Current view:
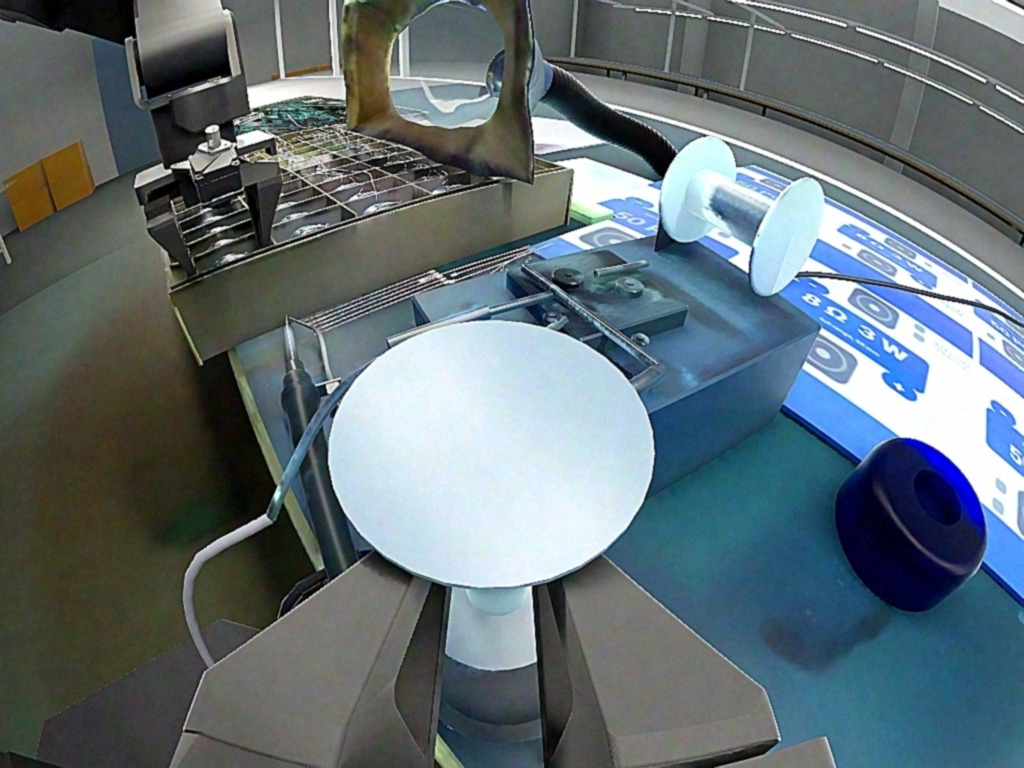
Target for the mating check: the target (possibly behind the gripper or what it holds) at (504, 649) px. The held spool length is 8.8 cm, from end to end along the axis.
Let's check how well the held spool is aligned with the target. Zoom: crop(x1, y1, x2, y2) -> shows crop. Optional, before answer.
crop(220, 258, 730, 768)
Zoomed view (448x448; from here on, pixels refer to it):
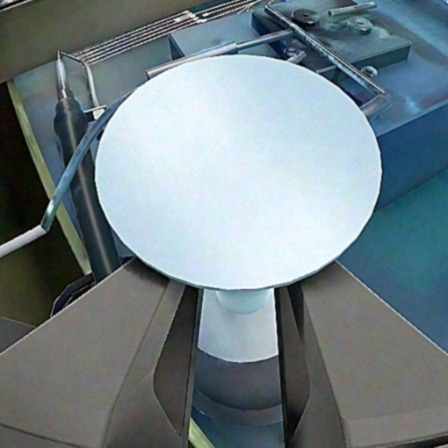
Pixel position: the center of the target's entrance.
(249, 343)
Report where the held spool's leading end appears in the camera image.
(243, 290)
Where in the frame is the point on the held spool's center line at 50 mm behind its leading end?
(242, 235)
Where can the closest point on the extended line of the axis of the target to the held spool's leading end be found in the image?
(251, 317)
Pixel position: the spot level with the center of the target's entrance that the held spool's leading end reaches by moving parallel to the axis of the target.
(242, 320)
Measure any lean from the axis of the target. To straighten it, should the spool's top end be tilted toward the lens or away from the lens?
Away from the lens, 5 degrees.
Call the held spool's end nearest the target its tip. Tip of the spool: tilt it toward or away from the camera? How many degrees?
Toward, 5°
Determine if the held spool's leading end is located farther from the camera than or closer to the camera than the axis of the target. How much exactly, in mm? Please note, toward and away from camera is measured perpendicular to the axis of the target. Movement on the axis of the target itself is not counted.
farther, 11 mm
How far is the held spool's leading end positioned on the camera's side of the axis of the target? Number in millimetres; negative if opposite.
-11
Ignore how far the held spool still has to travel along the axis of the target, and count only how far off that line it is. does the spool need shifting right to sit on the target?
yes
